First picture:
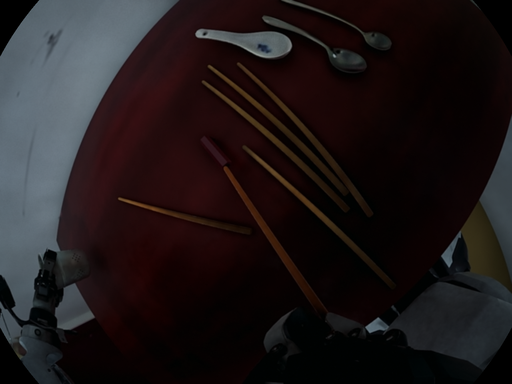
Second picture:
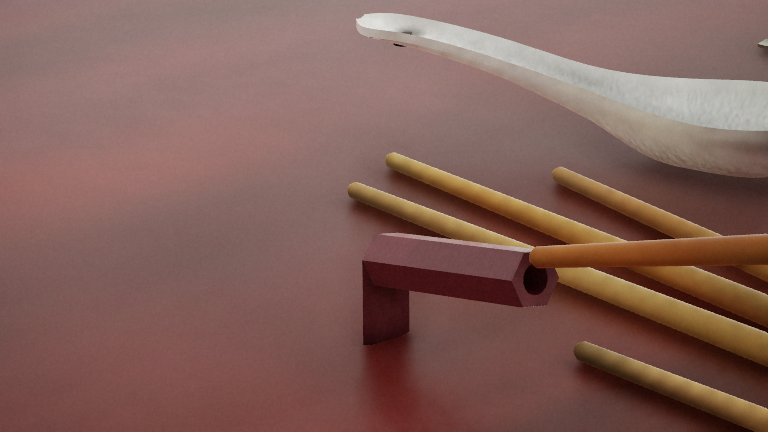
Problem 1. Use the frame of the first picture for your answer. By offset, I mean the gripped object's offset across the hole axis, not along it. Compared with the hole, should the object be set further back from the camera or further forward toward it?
Further back
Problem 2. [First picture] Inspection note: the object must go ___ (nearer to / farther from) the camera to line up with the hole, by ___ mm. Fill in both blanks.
Farther from, 4.4 mm
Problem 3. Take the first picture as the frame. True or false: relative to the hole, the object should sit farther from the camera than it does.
True
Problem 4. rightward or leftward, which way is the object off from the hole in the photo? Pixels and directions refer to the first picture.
leftward
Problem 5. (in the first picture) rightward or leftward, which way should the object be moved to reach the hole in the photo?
rightward
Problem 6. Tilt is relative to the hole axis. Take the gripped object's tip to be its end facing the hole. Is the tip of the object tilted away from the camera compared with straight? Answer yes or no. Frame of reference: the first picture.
yes
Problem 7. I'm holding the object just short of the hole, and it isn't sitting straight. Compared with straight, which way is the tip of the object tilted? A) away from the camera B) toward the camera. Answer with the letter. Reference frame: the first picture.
A
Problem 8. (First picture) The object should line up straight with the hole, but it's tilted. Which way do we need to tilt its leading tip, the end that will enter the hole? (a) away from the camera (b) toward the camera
b
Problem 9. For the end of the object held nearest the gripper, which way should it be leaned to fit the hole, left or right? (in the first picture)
right
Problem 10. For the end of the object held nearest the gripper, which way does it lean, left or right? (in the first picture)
left
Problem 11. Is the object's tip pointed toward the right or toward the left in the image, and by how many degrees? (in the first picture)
Toward the right, 6°
